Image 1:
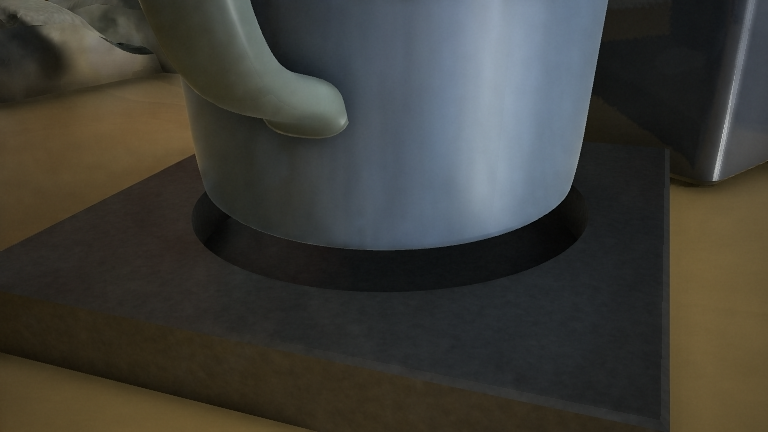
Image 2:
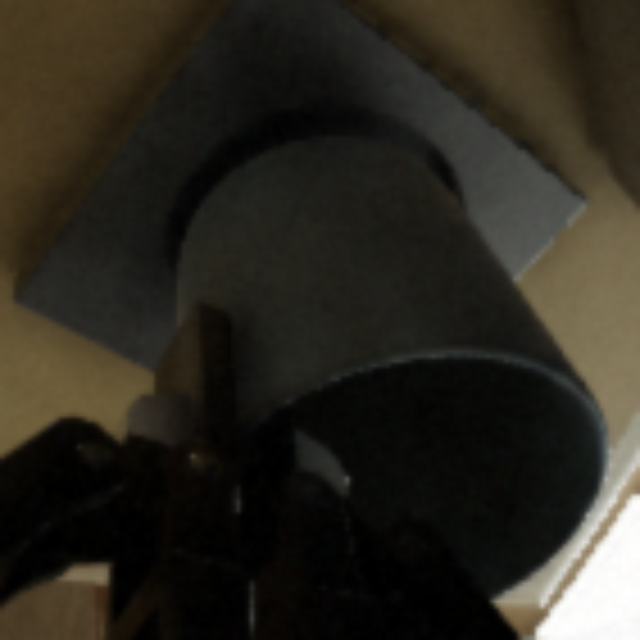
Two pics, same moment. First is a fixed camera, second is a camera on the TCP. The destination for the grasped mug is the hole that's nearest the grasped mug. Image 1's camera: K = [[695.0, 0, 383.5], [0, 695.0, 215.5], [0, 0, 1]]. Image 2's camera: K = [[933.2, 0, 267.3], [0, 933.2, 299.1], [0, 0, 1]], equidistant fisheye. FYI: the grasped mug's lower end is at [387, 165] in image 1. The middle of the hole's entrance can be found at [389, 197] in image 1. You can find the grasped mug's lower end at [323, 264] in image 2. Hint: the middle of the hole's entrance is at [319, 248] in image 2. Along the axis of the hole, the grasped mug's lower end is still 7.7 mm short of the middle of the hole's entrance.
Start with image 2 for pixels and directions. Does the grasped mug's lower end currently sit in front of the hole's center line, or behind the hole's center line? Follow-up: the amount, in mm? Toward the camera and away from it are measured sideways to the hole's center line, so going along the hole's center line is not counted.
Behind, 0.2 mm
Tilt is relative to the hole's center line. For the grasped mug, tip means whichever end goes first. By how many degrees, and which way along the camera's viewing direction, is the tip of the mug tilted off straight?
3° toward the camera
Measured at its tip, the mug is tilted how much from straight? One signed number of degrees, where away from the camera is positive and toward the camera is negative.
-3°
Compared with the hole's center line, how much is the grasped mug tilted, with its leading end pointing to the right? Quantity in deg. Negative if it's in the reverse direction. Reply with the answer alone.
1
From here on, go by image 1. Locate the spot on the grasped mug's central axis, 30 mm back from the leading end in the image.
[386, 24]
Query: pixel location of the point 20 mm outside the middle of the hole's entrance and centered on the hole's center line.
[387, 109]
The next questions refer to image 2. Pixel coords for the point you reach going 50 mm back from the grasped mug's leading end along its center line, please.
[364, 388]
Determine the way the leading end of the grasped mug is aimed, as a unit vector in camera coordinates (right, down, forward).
[-0.14, -0.59, 0.79]
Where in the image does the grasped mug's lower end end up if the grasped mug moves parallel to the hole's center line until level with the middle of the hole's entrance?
[318, 250]
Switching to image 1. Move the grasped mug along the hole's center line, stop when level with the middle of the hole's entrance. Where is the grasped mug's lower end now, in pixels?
[388, 198]
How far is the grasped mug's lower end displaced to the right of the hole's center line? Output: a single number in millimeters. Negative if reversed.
-0.3
